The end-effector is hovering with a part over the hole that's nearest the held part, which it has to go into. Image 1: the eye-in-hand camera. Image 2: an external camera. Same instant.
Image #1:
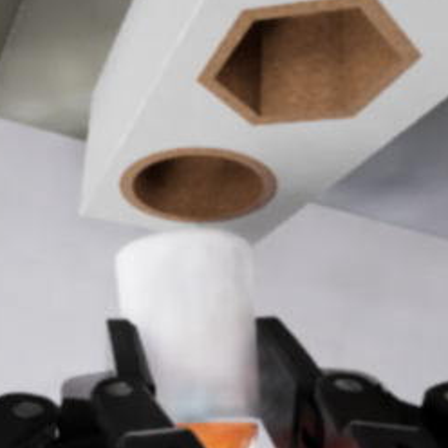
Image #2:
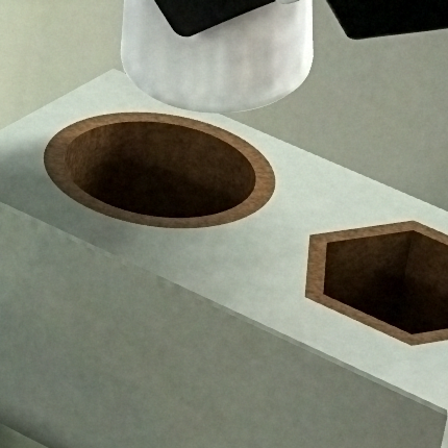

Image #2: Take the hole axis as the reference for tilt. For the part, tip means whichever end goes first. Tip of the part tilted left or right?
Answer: Right

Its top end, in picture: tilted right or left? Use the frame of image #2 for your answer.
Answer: left

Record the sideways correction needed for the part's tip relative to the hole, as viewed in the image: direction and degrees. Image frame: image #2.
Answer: Left, 5.8°

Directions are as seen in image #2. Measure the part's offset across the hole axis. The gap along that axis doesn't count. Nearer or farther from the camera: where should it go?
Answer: nearer

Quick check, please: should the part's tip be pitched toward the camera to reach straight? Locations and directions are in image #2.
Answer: Yes

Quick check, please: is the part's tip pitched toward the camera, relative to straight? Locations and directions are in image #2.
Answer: No

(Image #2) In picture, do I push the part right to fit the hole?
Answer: No
